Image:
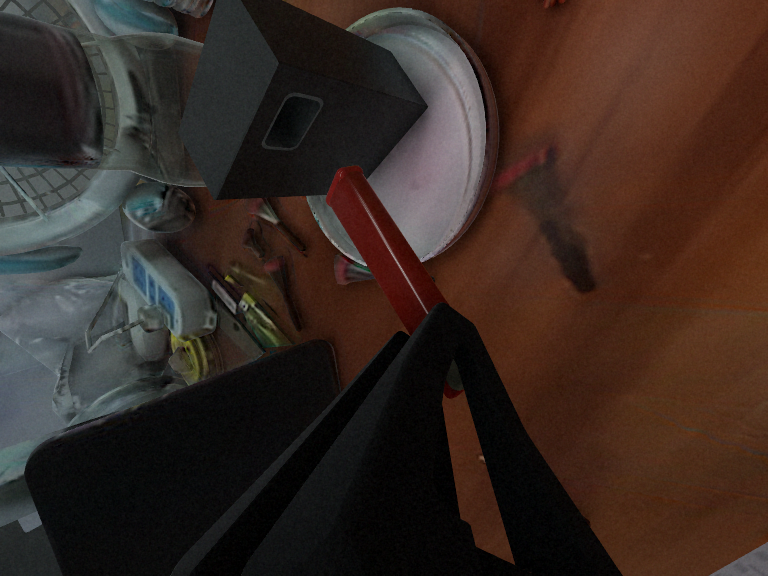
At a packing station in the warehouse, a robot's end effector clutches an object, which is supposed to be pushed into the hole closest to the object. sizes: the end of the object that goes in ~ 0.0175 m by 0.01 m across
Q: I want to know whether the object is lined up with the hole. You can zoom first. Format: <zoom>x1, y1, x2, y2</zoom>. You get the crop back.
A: <zoom>200, 10, 520, 330</zoom>
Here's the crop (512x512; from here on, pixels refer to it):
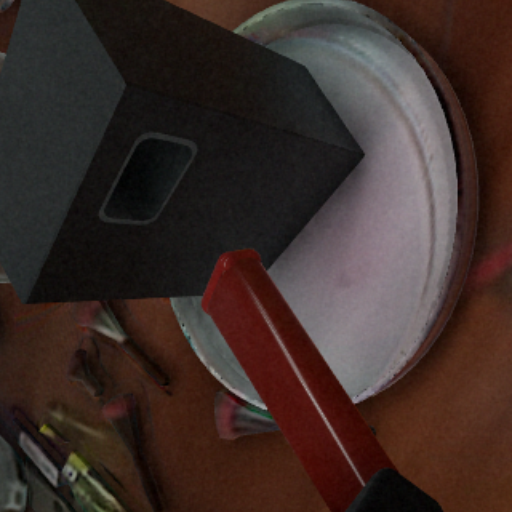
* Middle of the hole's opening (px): [147, 182]
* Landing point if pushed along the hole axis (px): [169, 183]
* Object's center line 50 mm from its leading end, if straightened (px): [342, 468]
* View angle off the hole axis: 53°
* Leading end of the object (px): [224, 274]
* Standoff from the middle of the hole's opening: 25.6 mm
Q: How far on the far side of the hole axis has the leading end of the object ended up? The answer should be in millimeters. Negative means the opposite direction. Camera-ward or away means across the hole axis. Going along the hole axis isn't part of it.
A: 4.1
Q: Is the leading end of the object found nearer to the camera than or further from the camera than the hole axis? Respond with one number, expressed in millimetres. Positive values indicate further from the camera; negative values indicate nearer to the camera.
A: 4.1
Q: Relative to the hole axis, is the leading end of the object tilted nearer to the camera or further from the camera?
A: Further
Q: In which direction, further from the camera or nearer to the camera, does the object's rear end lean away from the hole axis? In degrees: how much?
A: Nearer, 3°
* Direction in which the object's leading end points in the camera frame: [-0.52, -0.83, 0.20]
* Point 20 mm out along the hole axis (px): [191, 255]
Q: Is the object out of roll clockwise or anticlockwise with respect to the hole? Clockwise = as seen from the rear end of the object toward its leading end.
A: Anticlockwise
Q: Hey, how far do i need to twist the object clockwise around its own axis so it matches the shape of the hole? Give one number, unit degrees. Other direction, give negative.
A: 14
